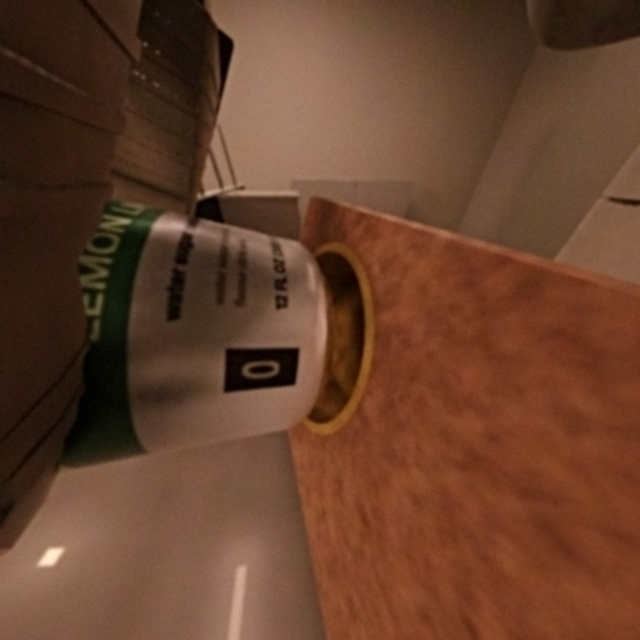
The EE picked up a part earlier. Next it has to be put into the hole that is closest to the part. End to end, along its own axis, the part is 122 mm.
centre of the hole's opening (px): [311, 333]
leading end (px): [306, 332]
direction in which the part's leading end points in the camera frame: [0.90, 0.07, 0.44]
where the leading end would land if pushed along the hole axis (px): [314, 333]
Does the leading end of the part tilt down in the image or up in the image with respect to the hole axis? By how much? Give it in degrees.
up, 1 degree
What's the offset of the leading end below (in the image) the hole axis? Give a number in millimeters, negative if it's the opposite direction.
-0.2
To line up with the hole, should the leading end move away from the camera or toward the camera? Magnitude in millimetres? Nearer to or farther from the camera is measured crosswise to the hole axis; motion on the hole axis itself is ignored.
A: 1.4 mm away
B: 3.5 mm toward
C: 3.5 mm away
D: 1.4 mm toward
C
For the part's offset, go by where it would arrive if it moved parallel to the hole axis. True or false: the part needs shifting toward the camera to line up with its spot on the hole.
False
